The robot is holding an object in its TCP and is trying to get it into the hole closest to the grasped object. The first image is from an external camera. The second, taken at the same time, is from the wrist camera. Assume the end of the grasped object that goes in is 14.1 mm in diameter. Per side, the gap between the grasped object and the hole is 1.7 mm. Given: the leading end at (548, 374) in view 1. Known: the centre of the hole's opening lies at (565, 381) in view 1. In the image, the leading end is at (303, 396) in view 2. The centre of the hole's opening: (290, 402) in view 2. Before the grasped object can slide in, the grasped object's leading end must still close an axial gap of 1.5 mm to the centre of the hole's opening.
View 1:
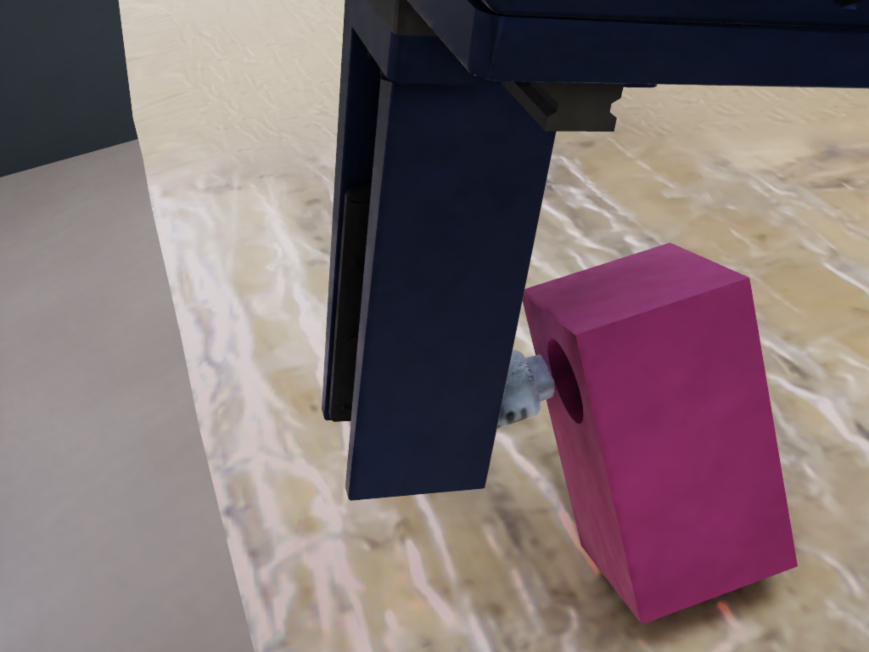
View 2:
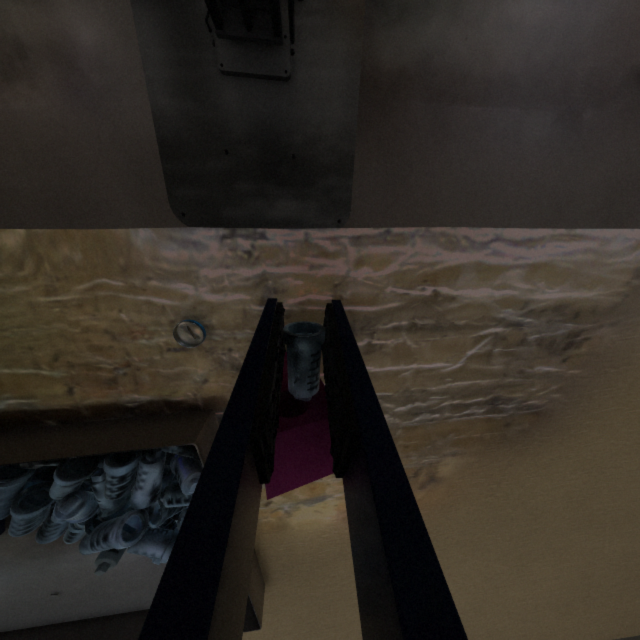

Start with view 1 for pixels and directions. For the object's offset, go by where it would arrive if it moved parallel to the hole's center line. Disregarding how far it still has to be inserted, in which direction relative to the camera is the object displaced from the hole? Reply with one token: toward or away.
away

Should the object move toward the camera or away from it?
toward

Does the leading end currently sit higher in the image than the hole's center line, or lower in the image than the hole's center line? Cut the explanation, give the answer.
Higher

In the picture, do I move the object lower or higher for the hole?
Move it lower in the picture.
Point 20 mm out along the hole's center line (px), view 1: (468, 413)
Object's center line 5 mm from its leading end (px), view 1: (524, 382)
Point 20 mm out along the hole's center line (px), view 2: (289, 363)
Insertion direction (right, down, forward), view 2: [-0.02, 0.94, 0.33]
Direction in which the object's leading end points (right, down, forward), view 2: [-0.03, 0.94, 0.33]
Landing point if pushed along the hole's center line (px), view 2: (303, 398)
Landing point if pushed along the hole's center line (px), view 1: (555, 372)
